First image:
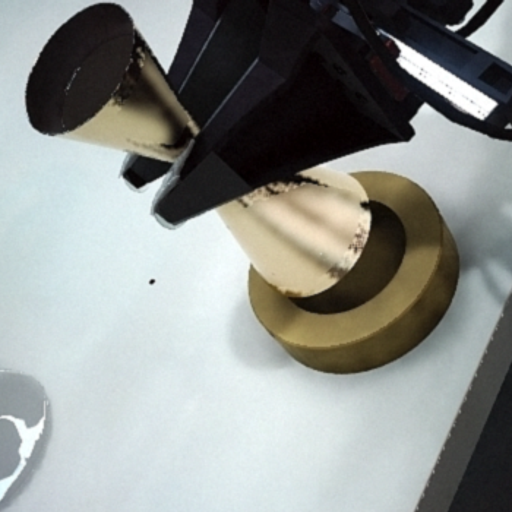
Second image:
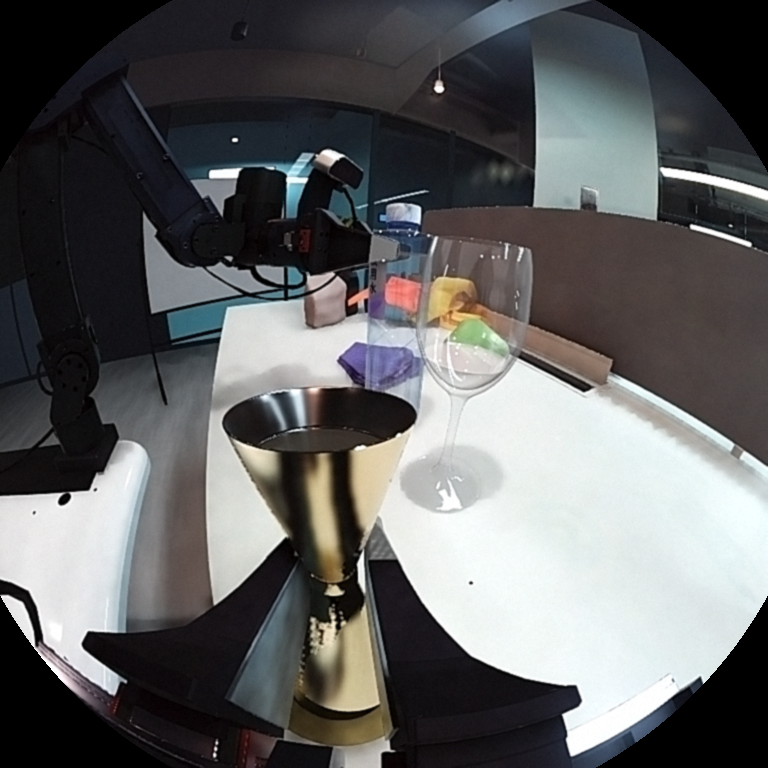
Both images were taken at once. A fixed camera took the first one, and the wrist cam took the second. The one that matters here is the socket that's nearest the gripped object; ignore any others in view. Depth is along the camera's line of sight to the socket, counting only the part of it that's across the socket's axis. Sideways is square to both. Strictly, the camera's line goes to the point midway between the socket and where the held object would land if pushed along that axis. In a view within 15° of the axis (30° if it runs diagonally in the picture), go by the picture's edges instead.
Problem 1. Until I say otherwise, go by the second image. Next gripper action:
Tilt the gripped object's top 12.4° toward the bottom of the picture, pivoting on its bottom. Move the gripped object 5.2 mm to the left and 3.7 mm toward the bottom of the picture. Then push it straight in.
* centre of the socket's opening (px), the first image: (341, 254)
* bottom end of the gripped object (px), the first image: (311, 232)
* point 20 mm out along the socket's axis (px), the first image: (320, 225)
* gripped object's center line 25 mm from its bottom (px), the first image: (273, 205)
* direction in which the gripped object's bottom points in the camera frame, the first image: [0.54, 0.36, 0.76]
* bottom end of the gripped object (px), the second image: (347, 662)
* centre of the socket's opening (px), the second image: (337, 673)
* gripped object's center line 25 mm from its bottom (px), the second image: (343, 639)
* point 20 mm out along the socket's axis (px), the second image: (334, 666)
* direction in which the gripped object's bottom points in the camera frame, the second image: [-0.02, 0.97, 0.23]
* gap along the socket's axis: 15.4 mm
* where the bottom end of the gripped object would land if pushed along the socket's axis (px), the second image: (348, 667)
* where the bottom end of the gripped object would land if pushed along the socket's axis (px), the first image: (327, 254)

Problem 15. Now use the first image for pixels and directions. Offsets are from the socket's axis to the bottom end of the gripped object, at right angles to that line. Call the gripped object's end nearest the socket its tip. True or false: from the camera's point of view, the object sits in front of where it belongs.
False
